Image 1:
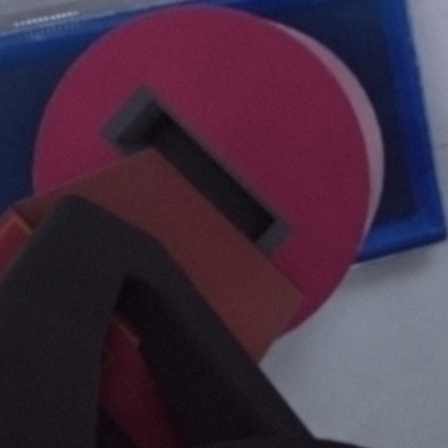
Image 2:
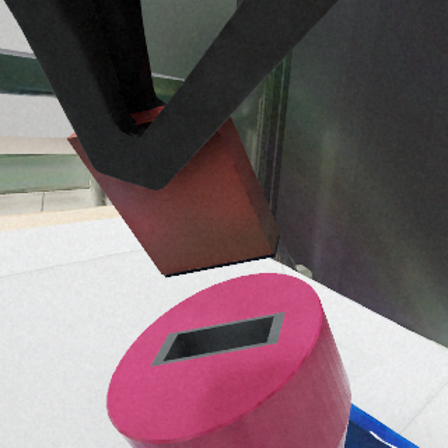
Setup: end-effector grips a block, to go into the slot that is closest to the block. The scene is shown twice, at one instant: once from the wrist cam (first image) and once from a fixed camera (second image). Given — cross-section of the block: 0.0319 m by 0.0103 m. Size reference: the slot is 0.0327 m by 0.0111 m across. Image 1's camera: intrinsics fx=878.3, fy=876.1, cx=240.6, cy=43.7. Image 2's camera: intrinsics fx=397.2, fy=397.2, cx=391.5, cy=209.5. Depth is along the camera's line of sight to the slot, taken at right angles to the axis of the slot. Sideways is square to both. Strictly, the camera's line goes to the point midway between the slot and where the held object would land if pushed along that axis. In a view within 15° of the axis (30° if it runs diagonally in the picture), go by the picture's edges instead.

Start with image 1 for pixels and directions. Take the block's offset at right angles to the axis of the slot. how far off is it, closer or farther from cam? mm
closer, 6.0 mm
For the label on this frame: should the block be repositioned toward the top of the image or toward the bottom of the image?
Top
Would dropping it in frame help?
No
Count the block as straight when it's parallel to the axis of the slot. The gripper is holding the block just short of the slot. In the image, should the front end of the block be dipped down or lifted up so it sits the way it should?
down
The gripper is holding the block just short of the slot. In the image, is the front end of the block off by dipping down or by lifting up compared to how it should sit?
up
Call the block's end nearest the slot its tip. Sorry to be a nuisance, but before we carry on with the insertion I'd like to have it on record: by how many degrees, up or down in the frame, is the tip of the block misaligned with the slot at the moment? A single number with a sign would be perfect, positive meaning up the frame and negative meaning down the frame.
+2°
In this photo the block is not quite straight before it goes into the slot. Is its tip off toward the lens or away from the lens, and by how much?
Toward the lens, 5°
